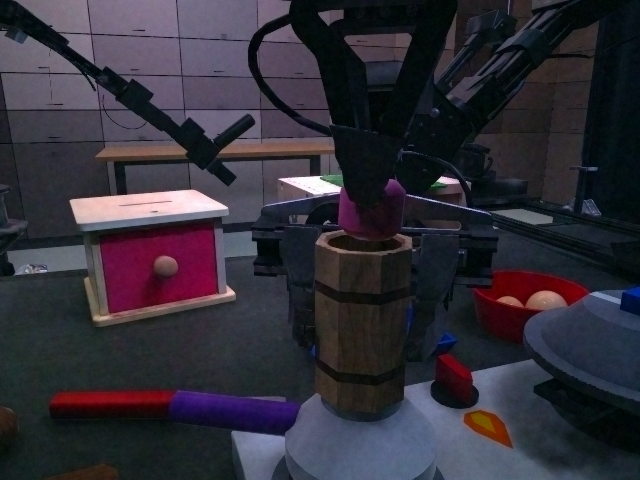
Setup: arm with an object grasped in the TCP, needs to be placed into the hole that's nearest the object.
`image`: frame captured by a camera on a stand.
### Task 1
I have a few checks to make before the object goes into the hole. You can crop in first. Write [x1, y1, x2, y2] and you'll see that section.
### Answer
[270, 160, 420, 310]
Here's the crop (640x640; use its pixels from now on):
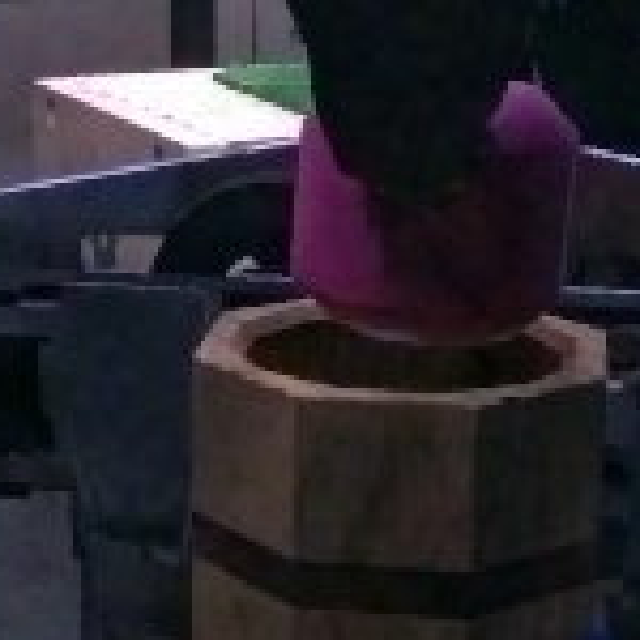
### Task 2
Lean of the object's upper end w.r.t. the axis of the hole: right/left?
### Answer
right
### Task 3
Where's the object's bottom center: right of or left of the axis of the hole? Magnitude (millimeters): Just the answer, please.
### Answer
right, 1.9 mm
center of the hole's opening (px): [405, 344]
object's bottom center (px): [424, 321]
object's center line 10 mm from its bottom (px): [432, 228]
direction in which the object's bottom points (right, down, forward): [-0.06, 0.96, 0.27]
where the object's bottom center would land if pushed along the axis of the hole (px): [423, 346]
